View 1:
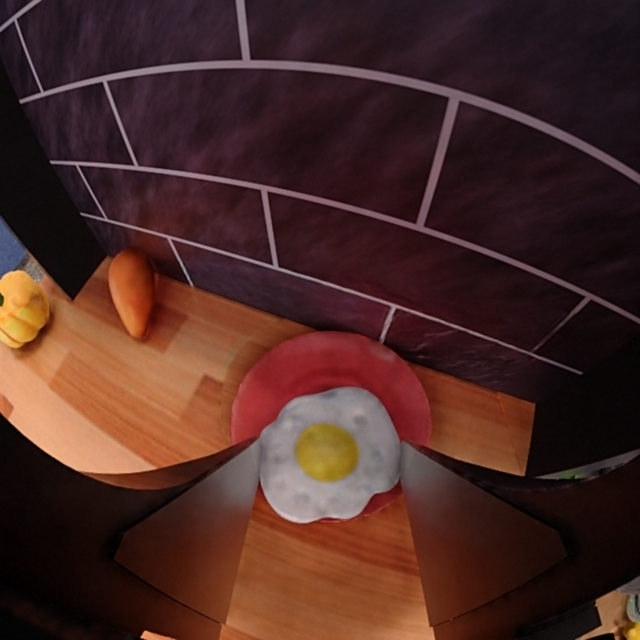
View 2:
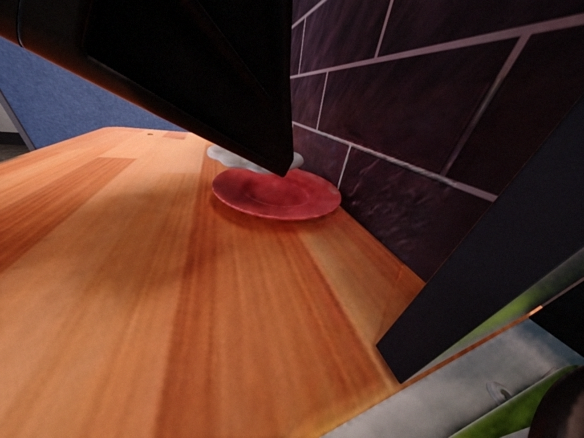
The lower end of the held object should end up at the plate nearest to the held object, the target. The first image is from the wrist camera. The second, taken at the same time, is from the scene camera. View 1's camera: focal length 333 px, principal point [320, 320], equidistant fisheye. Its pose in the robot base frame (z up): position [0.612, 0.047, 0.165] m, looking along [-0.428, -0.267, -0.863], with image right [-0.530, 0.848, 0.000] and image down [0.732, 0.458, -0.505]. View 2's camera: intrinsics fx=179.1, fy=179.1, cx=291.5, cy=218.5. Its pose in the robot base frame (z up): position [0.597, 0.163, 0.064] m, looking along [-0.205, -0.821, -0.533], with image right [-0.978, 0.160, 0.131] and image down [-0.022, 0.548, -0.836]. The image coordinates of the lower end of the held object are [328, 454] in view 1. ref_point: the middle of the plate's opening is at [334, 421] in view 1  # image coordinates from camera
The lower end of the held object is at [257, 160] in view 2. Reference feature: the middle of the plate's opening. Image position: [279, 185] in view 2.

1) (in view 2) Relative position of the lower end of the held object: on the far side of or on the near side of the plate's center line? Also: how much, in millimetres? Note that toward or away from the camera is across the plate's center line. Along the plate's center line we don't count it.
near side, 7.9 mm
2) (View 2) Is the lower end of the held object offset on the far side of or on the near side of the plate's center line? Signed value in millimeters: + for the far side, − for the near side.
-7.9
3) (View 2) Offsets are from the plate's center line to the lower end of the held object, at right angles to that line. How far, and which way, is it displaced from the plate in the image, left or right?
16.5 mm left
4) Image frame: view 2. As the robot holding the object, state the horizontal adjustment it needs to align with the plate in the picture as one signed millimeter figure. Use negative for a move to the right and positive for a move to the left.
-16.5 mm
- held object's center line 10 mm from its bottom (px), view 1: [328, 451]
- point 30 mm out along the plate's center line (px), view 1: [337, 404]
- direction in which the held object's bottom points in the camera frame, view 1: [0.00, 0.49, 0.87]
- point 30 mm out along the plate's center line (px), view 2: [283, 143]
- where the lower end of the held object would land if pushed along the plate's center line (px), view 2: [256, 187]
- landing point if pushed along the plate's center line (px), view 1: [327, 459]
